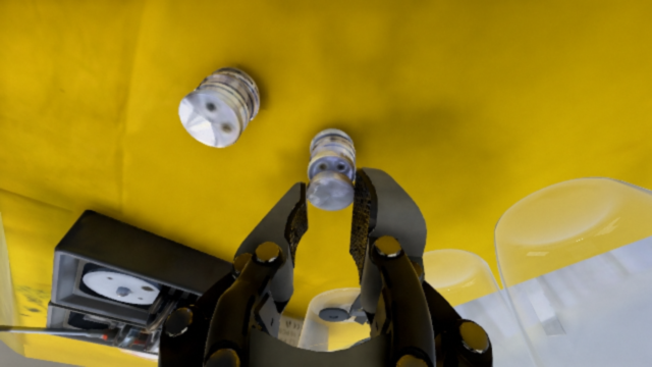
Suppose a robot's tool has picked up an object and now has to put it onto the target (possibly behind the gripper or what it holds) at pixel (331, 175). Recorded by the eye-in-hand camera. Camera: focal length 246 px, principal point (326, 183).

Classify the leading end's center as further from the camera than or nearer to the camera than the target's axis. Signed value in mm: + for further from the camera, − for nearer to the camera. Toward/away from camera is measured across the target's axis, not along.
5.8
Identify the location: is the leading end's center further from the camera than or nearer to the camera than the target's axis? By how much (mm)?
5.8 mm further
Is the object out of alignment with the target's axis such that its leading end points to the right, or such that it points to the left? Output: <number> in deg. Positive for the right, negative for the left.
0.8
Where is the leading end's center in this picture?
(331, 186)
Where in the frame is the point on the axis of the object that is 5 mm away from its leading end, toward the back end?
(330, 193)
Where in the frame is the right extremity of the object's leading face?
(353, 187)
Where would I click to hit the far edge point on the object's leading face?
(330, 201)
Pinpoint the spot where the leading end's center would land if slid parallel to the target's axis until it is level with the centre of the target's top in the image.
(331, 183)
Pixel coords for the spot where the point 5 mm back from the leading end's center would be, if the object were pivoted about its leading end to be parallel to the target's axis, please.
(331, 193)
